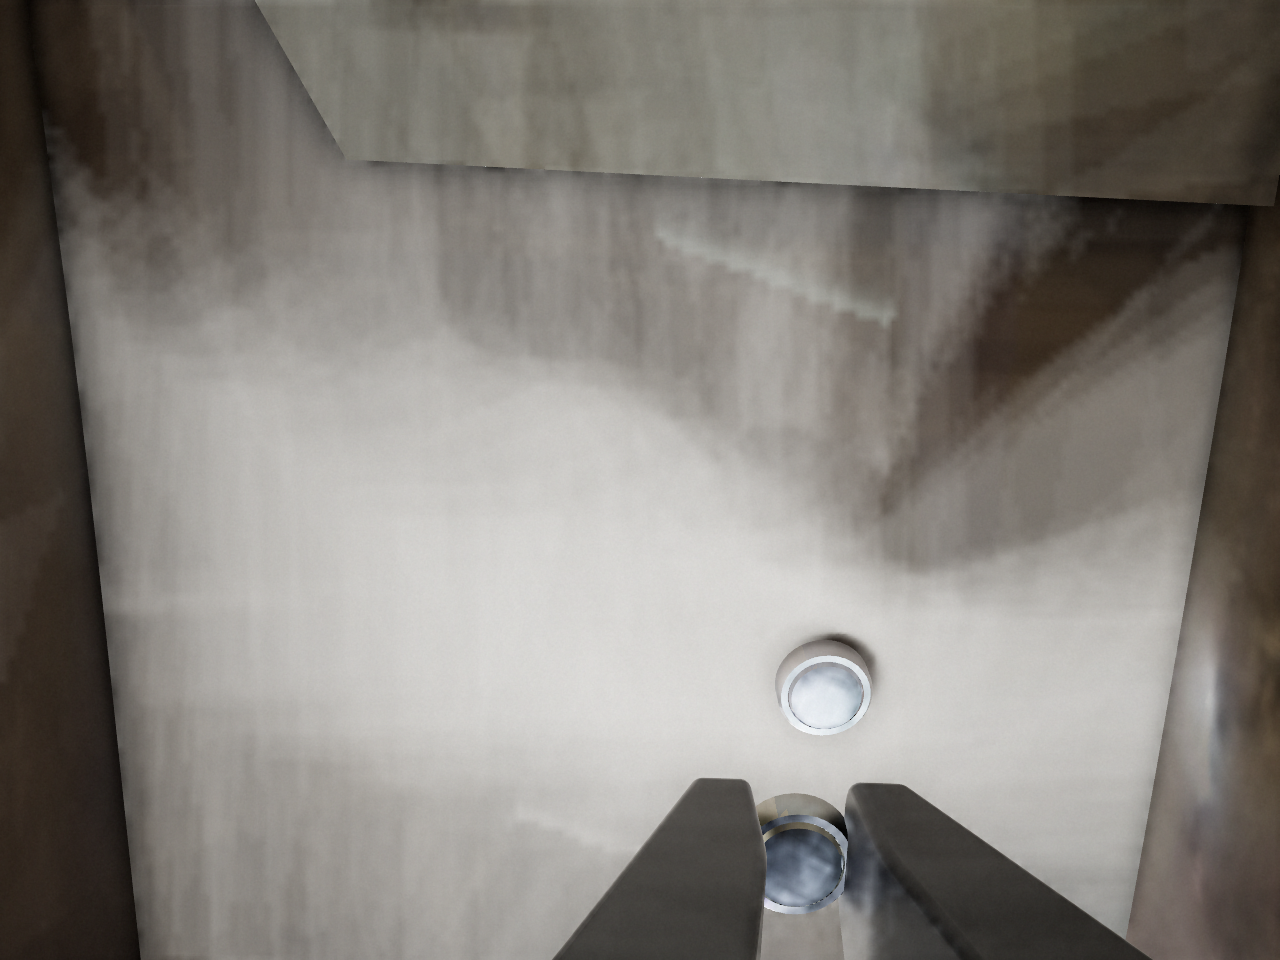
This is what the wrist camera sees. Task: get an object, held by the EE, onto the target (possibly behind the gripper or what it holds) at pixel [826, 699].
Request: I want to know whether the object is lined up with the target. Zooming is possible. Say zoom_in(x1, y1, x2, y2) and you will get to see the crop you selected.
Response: zoom_in(580, 520, 950, 890)
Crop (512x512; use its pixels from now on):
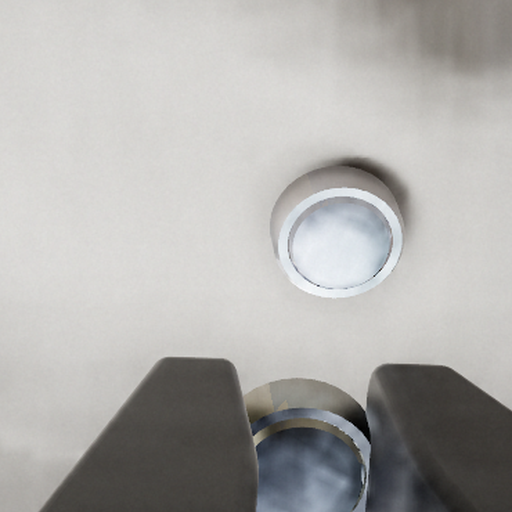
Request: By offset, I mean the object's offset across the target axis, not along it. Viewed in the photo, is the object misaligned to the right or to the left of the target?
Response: Left
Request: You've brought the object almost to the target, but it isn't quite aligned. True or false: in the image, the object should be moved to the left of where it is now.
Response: False
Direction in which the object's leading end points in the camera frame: [0.00, -0.28, 0.96]
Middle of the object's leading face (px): (294, 447)
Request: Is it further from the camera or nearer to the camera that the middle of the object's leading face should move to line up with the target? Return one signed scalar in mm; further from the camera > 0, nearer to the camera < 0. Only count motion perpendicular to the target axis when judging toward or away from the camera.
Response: 3
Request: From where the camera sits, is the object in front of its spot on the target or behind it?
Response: in front
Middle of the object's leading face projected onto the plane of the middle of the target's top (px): (250, 230)
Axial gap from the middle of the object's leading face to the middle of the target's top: 25 mm
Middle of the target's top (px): (341, 248)
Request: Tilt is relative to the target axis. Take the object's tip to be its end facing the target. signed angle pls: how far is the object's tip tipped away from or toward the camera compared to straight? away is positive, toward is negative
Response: +4°
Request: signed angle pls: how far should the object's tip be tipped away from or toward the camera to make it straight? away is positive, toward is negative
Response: -4°
